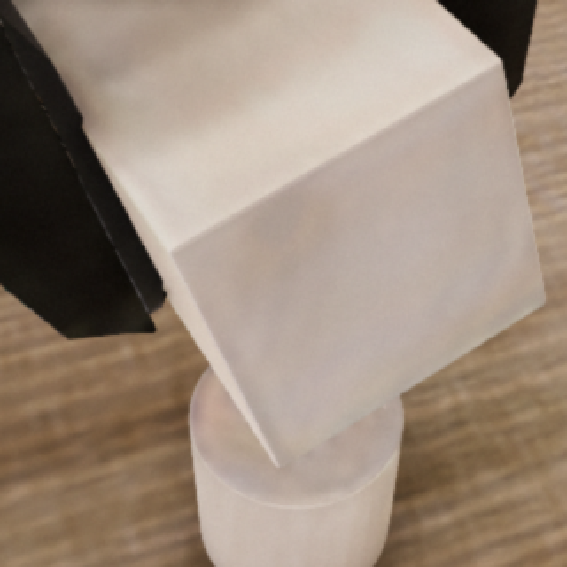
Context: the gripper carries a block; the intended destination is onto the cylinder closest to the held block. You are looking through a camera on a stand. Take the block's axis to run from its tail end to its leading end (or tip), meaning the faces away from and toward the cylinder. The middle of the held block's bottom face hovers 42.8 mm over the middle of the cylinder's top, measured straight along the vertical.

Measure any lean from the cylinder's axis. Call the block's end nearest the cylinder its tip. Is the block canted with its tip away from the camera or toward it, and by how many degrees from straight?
Tip toward the camera, 4°
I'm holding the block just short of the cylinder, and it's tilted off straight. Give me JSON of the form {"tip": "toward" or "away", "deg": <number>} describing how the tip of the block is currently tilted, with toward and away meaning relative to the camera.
{"tip": "toward", "deg": 4}
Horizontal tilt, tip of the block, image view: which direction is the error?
Right
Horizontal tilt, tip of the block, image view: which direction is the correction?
Left
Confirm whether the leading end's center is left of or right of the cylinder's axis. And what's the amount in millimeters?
left, 3.0 mm
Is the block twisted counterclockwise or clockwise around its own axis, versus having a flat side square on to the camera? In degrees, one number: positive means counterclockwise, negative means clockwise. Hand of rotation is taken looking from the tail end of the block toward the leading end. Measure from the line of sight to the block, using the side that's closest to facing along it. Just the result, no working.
12
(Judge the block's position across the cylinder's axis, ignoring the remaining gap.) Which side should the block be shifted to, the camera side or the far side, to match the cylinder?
The far side, 1.3 mm.
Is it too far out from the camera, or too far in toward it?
Too far in toward the camera, 1.3 mm.
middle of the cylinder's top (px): (297, 412)
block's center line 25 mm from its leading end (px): (198, 10)
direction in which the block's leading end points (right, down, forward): [0.17, 0.59, 0.79]
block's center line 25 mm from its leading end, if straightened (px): (273, 16)
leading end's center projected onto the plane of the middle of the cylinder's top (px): (275, 420)
